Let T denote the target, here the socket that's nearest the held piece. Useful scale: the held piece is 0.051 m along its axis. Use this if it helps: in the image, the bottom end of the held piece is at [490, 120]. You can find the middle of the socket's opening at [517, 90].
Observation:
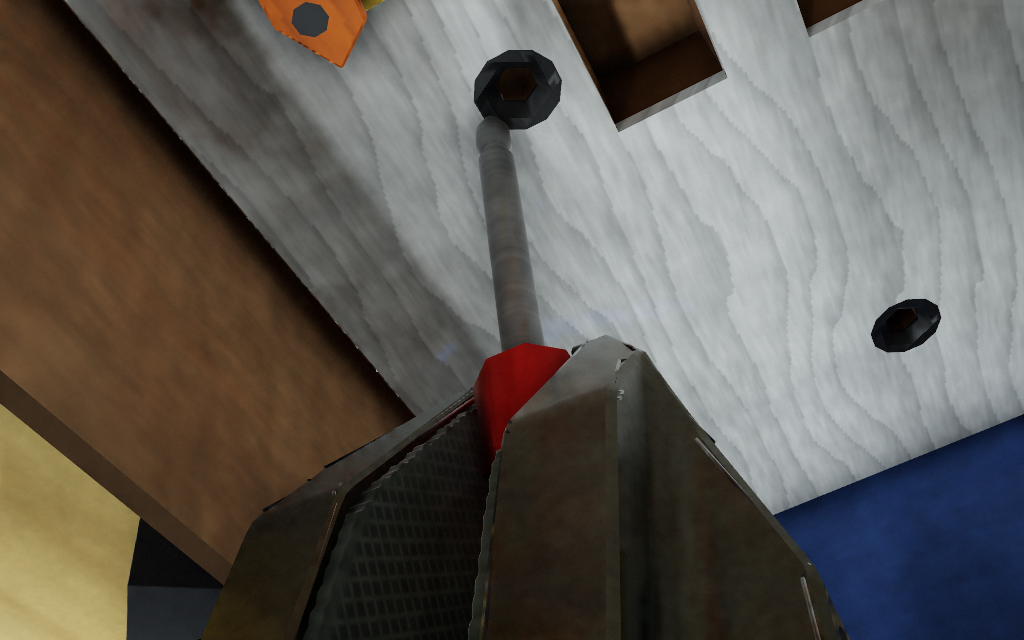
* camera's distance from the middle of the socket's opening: 12.4 cm
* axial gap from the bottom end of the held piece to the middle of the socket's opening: 0.8 mm
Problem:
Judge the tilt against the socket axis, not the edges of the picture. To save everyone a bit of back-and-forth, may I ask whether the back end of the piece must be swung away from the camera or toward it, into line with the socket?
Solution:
Toward
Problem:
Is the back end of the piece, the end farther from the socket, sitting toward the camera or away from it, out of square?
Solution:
Away from it
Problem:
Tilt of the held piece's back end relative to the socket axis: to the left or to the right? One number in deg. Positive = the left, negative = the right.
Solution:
2
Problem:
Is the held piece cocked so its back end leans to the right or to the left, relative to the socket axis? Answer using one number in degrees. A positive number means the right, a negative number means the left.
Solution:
-2
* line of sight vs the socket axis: 29°
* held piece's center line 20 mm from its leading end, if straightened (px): [511, 218]
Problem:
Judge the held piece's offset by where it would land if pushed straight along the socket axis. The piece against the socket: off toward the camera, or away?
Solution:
away
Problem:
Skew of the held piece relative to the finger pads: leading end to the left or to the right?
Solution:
left
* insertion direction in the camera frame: [-0.12, -0.64, 0.76]
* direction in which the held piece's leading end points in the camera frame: [-0.10, -0.70, 0.71]
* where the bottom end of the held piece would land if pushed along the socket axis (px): [489, 117]
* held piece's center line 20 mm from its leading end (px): [506, 231]
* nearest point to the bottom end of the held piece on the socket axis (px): [518, 94]
